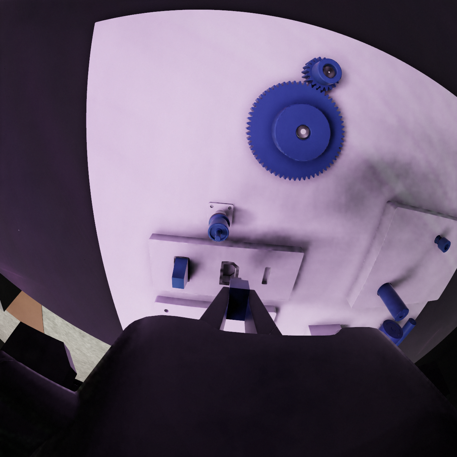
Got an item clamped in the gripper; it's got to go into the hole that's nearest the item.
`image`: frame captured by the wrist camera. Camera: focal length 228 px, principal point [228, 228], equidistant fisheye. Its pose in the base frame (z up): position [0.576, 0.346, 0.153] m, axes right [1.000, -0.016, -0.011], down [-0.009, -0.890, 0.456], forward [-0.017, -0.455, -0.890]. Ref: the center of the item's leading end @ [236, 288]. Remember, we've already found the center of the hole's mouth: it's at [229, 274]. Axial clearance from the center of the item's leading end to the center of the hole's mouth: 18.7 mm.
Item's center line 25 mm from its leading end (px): [237, 303]
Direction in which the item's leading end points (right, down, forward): [0.02, -0.11, 0.99]
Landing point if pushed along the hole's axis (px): [236, 272]
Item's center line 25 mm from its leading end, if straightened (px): [237, 315]
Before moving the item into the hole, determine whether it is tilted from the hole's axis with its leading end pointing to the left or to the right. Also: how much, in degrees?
0°
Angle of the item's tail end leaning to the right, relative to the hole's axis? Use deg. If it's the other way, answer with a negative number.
0
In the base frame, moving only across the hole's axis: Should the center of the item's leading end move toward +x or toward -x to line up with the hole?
-x
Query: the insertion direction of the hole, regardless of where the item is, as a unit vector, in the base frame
[0.00, 0.00, -1.00]
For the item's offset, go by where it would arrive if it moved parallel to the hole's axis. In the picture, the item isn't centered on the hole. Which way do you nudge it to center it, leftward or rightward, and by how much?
Leftward, 5.5 mm
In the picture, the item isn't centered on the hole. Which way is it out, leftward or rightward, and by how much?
Rightward, 5.5 mm
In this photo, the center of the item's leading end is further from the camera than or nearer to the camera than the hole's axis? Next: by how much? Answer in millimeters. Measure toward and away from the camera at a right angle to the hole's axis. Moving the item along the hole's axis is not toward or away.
Nearer, 1.7 mm
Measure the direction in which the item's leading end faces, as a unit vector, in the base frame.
[0.01, -0.36, -0.93]
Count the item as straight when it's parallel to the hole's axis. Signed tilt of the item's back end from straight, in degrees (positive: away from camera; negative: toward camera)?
-21°
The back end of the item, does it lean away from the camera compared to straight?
No
